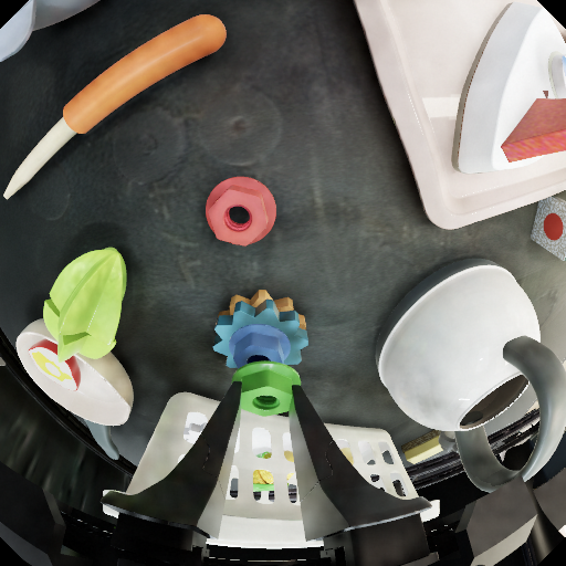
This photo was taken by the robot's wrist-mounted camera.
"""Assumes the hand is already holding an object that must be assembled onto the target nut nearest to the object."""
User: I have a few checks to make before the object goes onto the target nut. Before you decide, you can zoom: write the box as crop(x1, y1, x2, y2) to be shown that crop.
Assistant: crop(210, 310, 330, 430)
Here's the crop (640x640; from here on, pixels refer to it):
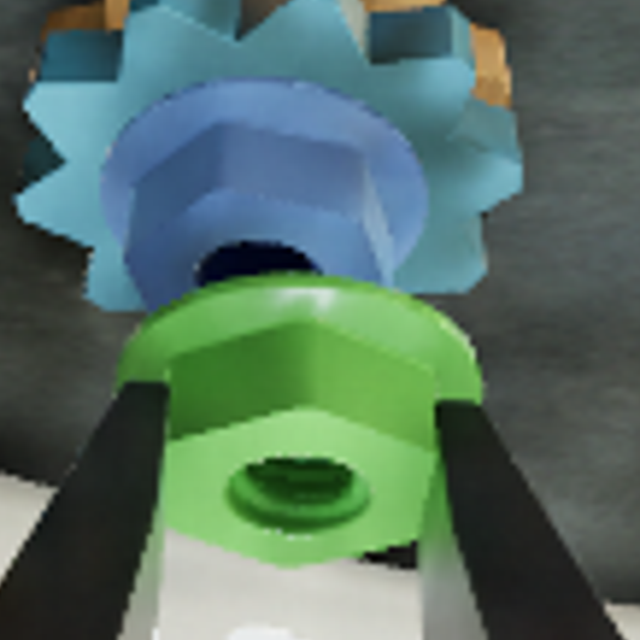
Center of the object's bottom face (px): (298, 388)
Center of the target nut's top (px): (259, 285)
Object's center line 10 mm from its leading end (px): (298, 475)
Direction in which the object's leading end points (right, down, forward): [-0.04, -0.52, 0.85]
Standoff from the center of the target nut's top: 10.4 mm
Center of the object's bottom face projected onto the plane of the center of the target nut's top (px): (300, 305)
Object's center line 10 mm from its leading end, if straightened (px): (297, 475)

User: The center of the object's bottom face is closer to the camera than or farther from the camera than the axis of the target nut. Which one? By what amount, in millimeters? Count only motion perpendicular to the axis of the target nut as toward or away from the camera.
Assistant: 2.7 mm farther

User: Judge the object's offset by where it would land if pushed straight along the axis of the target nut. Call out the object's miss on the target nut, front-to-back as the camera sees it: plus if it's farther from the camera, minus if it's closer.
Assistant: +2.7 mm
